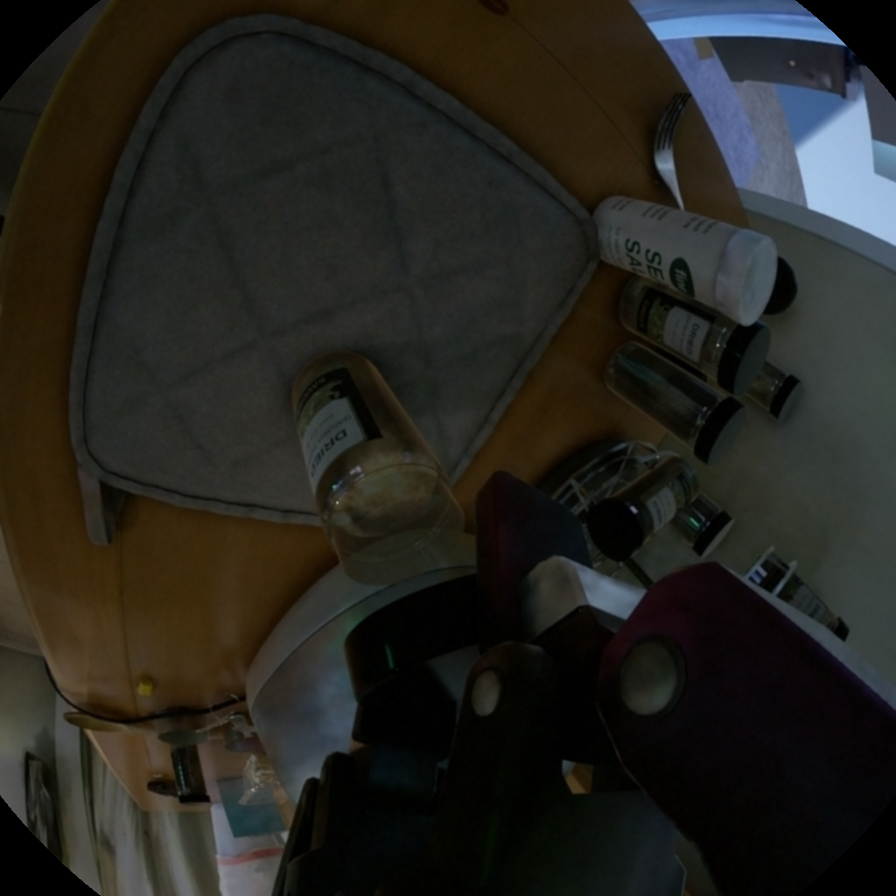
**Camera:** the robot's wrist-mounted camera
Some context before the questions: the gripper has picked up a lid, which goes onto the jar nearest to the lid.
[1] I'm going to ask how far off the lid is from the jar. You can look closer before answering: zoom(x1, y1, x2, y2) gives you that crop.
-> zoom(180, 320, 670, 810)
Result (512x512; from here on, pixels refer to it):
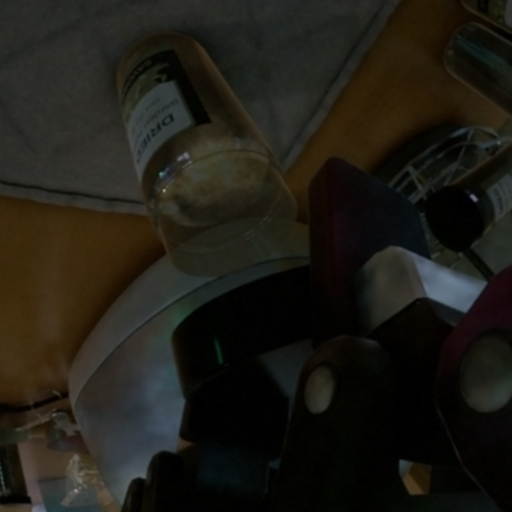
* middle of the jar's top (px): (234, 234)
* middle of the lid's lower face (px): (283, 321)
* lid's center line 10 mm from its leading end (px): (301, 368)
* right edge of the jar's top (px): (297, 203)
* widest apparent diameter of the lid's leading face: 228 px
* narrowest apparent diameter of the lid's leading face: 79 px
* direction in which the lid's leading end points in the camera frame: [-0.30, -0.65, 0.70]
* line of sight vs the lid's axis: 70°
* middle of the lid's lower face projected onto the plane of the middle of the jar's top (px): (225, 210)
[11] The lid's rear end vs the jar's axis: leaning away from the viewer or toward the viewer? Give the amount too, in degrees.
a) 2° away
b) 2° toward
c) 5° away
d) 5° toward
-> a
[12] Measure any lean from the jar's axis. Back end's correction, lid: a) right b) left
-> a
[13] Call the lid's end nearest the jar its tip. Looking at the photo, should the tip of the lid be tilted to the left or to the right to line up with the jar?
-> To the left.
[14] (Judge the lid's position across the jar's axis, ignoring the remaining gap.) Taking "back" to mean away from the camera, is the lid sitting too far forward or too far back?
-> too far forward
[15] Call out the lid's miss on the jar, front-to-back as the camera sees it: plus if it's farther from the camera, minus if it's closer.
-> -10.3 mm
